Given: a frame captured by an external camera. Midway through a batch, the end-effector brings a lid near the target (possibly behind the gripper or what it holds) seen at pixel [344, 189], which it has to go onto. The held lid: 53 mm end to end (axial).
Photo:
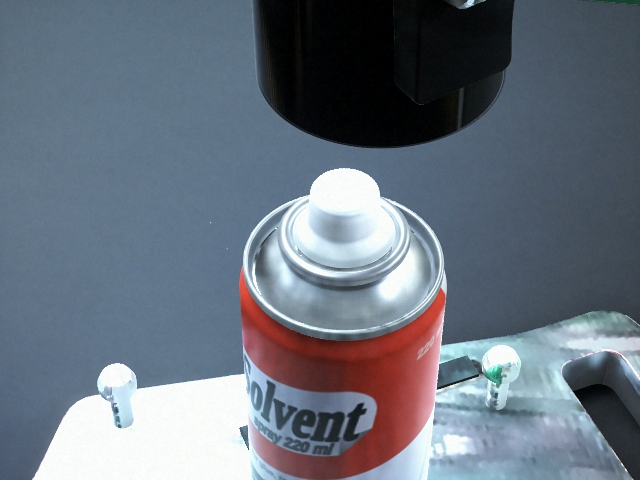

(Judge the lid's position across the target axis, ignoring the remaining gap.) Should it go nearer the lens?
No
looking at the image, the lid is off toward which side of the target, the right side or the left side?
the right side
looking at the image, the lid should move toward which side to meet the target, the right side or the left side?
the left side
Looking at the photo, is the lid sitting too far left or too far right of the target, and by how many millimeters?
Too far right, 7 mm
